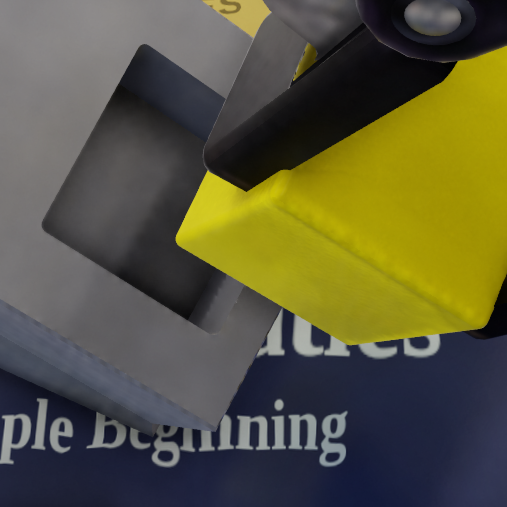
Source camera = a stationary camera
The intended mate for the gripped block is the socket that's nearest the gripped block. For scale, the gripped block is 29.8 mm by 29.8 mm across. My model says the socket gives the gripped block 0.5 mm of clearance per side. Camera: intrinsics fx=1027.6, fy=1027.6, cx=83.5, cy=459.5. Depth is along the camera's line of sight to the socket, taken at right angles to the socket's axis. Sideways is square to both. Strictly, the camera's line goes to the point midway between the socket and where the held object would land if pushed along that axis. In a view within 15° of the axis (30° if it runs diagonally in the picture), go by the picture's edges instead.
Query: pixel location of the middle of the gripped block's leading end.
(307, 201)
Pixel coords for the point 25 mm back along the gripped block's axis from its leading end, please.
(412, 157)
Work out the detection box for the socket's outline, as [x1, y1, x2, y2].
[38, 40, 312, 338]
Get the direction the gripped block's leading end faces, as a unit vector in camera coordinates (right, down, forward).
[-0.27, -0.04, 0.96]
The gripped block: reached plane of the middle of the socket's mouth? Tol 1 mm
no
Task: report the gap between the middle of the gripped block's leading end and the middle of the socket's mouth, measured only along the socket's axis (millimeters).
13 mm
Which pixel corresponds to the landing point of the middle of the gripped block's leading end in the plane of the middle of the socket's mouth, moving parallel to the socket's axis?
(268, 215)
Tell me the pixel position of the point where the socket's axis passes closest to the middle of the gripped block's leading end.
(211, 175)
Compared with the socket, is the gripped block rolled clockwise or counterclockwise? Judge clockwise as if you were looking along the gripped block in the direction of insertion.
counterclockwise
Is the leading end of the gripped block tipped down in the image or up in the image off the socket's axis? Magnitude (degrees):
down, 1.4 deg
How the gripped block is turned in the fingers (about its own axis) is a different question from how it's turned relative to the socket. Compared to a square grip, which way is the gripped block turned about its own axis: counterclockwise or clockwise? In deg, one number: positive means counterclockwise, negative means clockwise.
-1.2
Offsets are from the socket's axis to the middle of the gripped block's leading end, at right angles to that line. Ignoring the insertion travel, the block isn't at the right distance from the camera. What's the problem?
It's too far from the camera.
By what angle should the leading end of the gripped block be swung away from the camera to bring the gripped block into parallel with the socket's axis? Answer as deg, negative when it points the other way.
+2.1
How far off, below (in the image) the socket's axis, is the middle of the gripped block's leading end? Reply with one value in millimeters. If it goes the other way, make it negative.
+8
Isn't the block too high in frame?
No
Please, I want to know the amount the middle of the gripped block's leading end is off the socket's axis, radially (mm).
14 mm
